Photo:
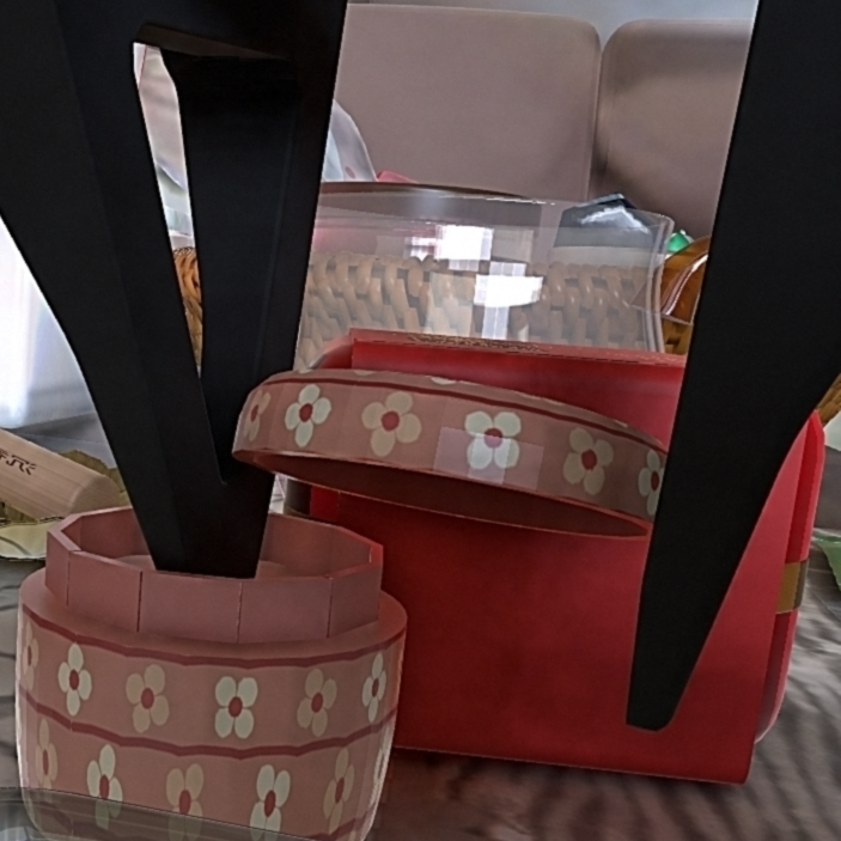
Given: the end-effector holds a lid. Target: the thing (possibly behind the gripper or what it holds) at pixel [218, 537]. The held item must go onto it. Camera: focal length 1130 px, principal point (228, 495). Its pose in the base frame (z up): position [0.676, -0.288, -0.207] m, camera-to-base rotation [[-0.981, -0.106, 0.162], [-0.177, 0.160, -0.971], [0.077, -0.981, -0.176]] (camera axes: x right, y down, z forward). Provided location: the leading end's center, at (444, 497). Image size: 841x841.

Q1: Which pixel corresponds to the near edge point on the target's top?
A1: (197, 577)

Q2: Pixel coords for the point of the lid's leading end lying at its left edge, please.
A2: (232, 455)

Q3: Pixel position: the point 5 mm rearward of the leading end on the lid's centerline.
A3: (453, 450)

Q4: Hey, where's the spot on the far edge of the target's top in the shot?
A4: (234, 507)

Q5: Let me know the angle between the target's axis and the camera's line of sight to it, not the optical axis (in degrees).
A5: 78

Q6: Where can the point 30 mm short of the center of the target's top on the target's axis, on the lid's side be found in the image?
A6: (238, 277)

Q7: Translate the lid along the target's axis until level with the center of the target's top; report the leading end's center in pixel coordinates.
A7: (434, 580)

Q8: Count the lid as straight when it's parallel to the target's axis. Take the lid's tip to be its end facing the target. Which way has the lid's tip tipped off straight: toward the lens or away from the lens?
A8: Toward the lens, by 14°.

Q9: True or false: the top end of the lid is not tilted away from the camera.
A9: False

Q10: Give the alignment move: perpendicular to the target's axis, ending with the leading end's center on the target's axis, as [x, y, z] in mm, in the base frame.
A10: [25.0, -8.9, 0.0]

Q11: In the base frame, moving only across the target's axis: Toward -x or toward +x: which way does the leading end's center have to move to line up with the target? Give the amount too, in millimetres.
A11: 25.0 mm +x

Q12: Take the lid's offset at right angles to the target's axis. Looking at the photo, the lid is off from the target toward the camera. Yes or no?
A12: Yes

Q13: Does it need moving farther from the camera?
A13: Yes.

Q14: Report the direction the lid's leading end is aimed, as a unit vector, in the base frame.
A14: [0.08, 0.24, -0.97]

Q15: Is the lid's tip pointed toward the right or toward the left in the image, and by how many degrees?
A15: Toward the left, 6°

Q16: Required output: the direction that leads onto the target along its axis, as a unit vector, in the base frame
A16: [0.00, 0.00, -1.00]

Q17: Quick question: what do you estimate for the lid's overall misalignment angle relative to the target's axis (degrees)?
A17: 15
